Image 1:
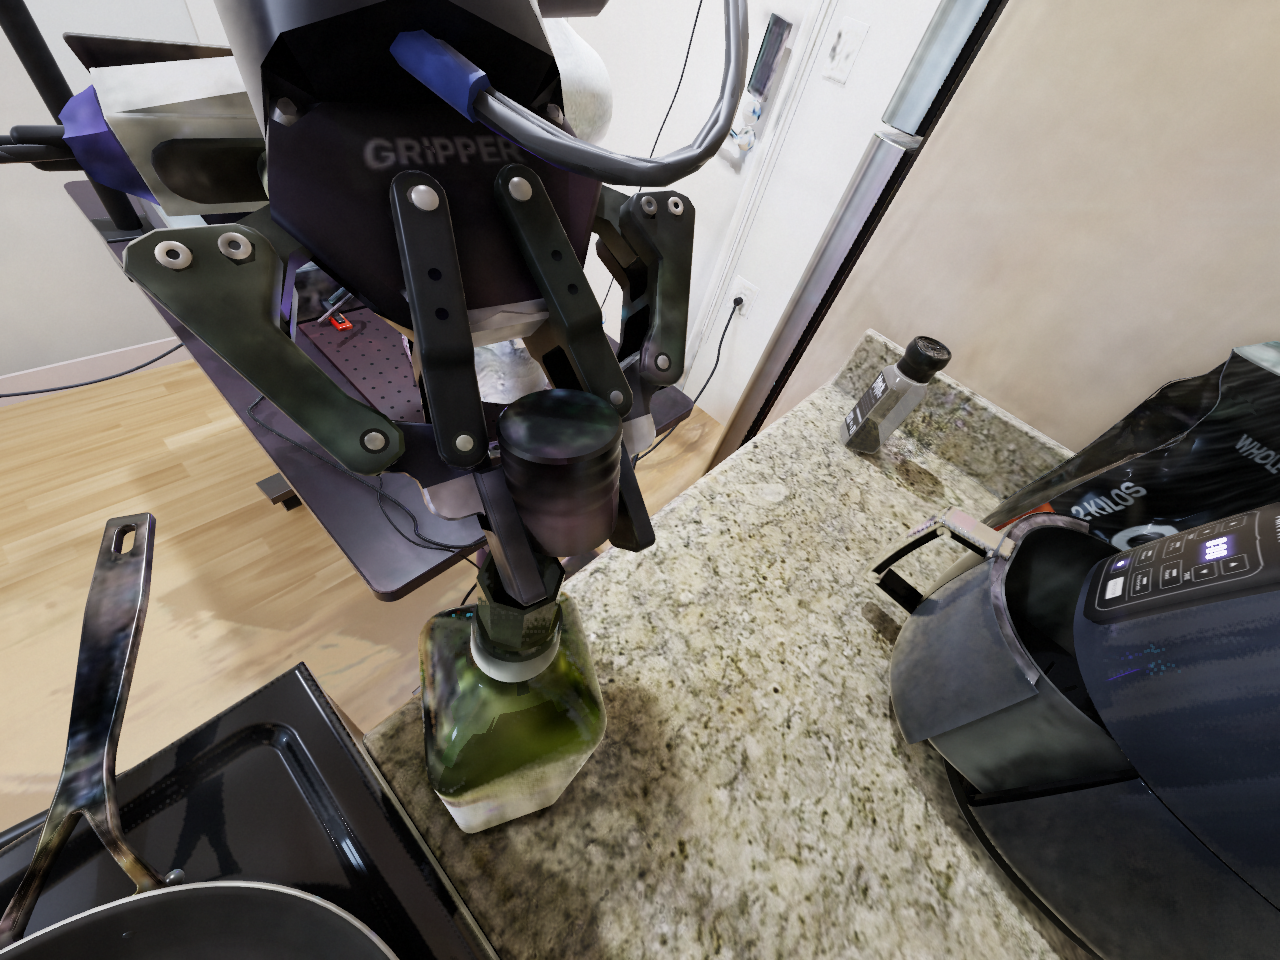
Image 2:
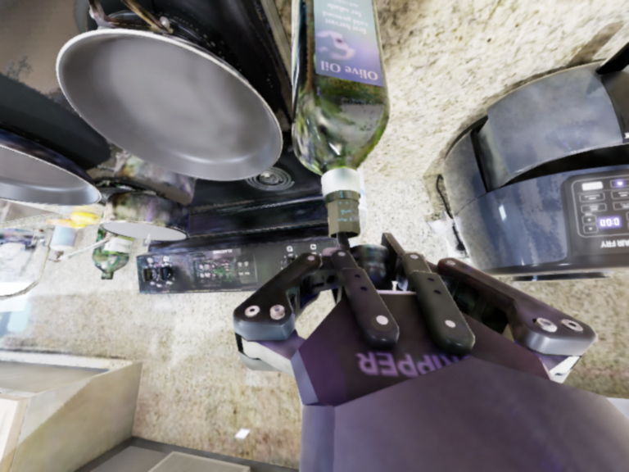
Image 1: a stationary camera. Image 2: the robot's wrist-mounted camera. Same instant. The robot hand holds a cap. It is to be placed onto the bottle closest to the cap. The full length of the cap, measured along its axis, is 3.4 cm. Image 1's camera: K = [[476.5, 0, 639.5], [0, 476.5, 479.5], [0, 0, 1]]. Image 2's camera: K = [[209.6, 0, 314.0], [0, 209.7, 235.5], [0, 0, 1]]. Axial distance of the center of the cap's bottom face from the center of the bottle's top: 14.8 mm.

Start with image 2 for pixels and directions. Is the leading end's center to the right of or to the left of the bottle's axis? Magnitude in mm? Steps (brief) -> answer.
Leading end at [366, 252], bottle at [344, 235]
Gap along the axis ≈ 14.8 mm
Pushed straight on, it lands at [365, 232]
Its miss has a component of 20.9 px right
Scale that way ≈ 1.32 px/mm
Offset = 20.9 / 1.32 = 15.8 mm
Final answer: right, 15.8 mm

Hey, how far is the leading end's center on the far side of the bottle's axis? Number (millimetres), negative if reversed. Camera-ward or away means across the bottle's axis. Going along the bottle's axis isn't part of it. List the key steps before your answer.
Image 2: leading end at [366, 252], bottle at [344, 235]
Image 1: leading end at [564, 515], bottle at [522, 574]
Let g be the gap along the axis, d the offset away from image 2's camera, and s the offset to the right in image 2
s ≈ 15.9 mm
In image 2 it looks 13.5 mm out along the axis: 0.97 g + 0.25 d - 0.01 s = 13.5
In image 1 it looks 17.4 mm out along the axis: 0.47 g - 0.7 d + 0.54 s = 17.4
Solving: g = 14.8 mm, d = -2.7 mm
Final answer: -2.7

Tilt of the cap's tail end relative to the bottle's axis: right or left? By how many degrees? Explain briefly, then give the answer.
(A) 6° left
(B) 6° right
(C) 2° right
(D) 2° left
Leading end at [366, 252]
10 mm back along its center line: [367, 265]
If it were straight, that would be at [368, 265]
The difference has a component of 0.4 px left
At about 1.42 px/mm, that's 0.4 / 1.42 = 0.3 mm
Its tail end leans asin(0.3 / 10) = 2° that way, so its leading end points right
Final answer: D

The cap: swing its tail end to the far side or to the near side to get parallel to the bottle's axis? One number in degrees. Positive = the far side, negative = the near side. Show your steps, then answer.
If it were straight, the cap would be seen about 80° from end-on
It's seen about 69° from end-on
Its tail end leans 80 - 69 = 11° to the near side, so its leading end points to the far side
Final answer: 11

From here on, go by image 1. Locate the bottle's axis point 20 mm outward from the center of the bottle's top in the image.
[524, 538]

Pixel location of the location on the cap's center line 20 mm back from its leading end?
[562, 464]

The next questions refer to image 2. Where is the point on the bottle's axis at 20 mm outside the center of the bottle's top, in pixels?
[345, 260]

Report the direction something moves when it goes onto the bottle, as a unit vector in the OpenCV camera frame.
[-0.03, -0.97, 0.25]

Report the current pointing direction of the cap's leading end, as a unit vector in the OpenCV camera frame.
[0.04, -0.90, 0.43]

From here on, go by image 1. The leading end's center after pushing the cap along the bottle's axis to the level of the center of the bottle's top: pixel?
[560, 542]

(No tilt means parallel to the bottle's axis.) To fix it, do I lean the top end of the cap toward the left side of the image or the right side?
Right side

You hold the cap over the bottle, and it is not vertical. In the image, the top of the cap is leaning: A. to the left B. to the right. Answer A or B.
A

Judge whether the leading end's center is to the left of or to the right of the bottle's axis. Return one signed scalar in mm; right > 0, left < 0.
10.0

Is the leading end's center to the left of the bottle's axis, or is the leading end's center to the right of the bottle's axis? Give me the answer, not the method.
right
